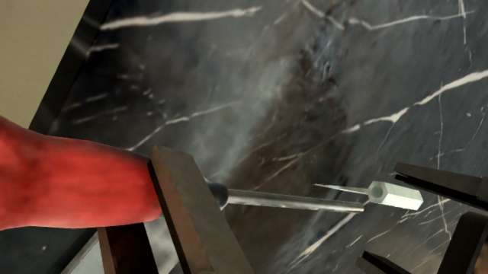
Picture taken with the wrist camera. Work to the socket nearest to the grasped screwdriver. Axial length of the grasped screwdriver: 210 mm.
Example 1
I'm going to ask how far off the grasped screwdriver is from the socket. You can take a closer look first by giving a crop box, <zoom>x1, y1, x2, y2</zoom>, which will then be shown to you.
<zoom>330, 174, 430, 274</zoom>
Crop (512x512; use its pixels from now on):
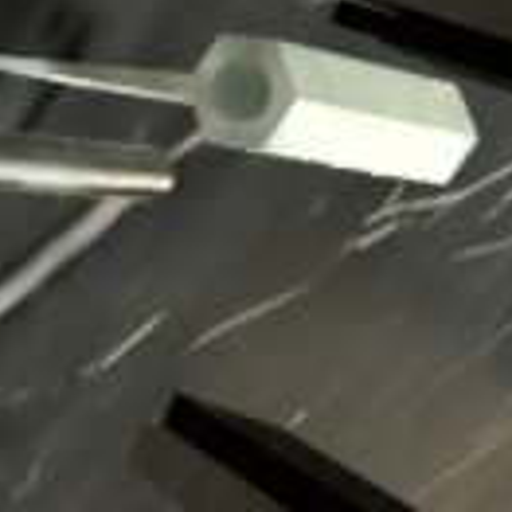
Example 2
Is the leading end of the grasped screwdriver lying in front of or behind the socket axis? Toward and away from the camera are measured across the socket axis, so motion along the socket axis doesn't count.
Behind
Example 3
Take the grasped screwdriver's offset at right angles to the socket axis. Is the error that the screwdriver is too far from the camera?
Yes
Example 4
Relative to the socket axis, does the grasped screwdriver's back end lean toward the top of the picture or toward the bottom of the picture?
Down
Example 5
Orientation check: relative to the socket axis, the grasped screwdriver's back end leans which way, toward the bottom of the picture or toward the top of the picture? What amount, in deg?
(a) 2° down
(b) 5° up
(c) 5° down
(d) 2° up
a
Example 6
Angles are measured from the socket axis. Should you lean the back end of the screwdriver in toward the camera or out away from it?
away
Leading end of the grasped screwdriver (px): (153, 174)
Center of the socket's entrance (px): (240, 91)
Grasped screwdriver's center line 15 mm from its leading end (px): (72, 166)
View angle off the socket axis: 31°
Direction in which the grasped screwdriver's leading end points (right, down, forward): [0.69, 0.16, 0.70]
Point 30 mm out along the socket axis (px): (74, 55)
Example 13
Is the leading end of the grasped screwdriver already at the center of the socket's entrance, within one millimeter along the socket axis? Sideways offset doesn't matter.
No
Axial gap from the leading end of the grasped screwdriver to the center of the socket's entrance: 0.0113 m
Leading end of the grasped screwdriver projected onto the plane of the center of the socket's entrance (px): (212, 183)
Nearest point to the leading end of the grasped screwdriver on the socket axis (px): (181, 78)
